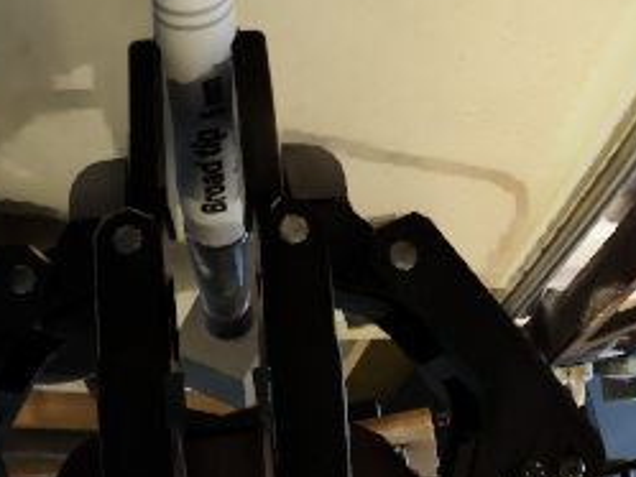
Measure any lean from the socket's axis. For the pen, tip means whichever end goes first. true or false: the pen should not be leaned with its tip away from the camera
true
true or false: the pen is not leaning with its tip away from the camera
false
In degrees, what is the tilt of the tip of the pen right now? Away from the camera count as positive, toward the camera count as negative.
+3°
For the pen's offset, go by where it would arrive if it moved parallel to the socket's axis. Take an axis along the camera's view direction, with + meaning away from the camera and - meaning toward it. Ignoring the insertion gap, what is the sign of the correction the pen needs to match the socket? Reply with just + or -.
+
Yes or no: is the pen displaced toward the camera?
Yes
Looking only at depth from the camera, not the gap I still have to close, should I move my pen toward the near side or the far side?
Toward the far side.
